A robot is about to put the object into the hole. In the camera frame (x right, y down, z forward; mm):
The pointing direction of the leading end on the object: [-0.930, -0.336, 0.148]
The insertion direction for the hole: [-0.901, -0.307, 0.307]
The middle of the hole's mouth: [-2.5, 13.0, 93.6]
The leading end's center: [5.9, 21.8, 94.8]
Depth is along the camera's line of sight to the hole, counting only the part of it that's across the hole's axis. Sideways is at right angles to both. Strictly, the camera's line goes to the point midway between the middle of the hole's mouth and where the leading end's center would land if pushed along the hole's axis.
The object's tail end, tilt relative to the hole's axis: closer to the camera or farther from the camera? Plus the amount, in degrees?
9° farther
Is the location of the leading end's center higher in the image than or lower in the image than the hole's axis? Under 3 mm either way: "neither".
Lower
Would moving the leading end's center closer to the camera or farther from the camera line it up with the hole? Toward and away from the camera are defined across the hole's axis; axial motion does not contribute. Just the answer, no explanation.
Closer
